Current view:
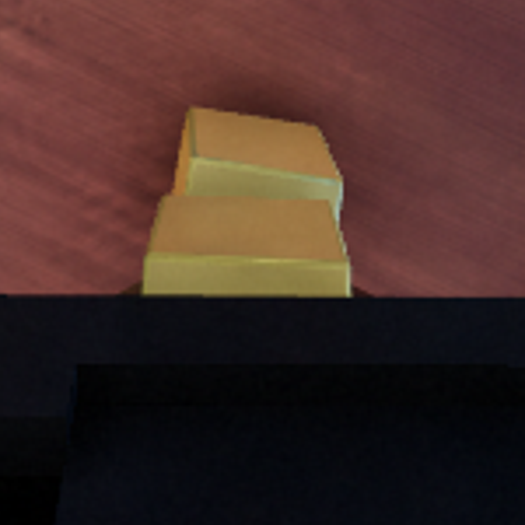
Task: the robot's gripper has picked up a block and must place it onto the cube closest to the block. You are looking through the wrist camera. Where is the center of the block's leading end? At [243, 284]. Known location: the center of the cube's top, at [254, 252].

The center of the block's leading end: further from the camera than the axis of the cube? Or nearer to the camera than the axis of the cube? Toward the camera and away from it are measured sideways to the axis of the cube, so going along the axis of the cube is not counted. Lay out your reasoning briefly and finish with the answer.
Leading end at [243, 284], cube at [254, 252]
Gap along the axis ≈ 5.4 mm
Pushed straight on, it lands at [240, 269]
Its miss has a component of 13.3 px further from the camera
Scale that way ≈ 5.75 px/mm
Offset = 13.3 / 5.75 = 2.3 mm
So: further
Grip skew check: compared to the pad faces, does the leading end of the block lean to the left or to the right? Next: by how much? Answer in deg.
Hard to tell from this view: probably between 9° left and 31° right. I'd look again from closer, or from another side.
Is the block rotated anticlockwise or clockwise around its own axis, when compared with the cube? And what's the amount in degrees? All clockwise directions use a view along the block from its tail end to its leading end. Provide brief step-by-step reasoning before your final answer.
Across its leading end, its midline runs from [154, 282] to [331, 287]
Matched to the cube, that would run from [156, 268] to [330, 301]
So it's rolled about 8° anticlockwise
So: 8° anticlockwise
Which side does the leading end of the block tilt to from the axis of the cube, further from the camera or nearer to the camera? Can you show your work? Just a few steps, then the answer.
If it were straight, the block would be seen about 27° from end-on
It's seen about 20° from end-on
Its tail end leans 27 - 20 = 7° nearer to the camera, so its leading end points further from the camera
So: further
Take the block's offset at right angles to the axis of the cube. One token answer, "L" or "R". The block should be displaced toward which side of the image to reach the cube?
R
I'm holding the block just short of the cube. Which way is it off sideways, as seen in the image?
Left.
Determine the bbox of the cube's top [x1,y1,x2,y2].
[159, 155, 346, 349]
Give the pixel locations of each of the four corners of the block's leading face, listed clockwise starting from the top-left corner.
[159, 192], [332, 198], [330, 380], [150, 374]
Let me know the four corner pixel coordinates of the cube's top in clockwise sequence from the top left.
[189, 155], [346, 179], [319, 349], [159, 327]
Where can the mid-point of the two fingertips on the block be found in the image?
[235, 306]
